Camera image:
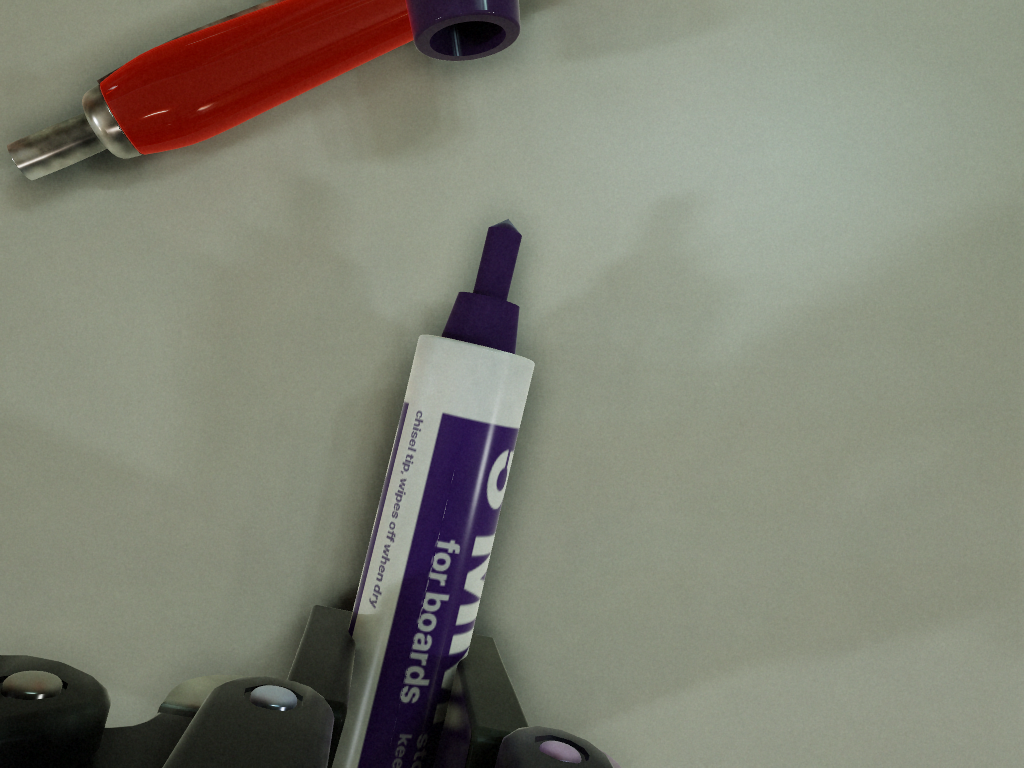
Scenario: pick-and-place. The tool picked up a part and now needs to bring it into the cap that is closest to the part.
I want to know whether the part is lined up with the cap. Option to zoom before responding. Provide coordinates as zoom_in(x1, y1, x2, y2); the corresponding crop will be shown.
zoom_in(240, 0, 860, 620)
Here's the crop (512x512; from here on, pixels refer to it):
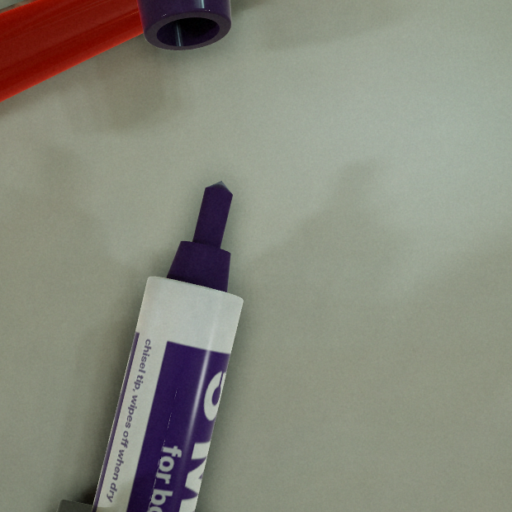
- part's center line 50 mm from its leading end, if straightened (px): (259, 463)
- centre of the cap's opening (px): (188, 32)

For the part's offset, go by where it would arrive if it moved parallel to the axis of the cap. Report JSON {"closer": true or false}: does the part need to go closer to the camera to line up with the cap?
{"closer": false}
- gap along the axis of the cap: 27 mm
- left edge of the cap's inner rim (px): (156, 37)

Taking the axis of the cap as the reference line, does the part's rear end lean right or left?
left

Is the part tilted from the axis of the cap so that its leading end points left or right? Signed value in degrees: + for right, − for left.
21
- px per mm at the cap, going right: 5.7
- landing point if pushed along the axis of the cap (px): (200, 23)
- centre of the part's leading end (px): (221, 180)
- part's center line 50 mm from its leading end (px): (155, 461)

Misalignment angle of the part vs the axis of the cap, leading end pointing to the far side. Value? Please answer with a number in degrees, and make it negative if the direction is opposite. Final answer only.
3

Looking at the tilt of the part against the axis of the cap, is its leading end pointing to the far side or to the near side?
far side
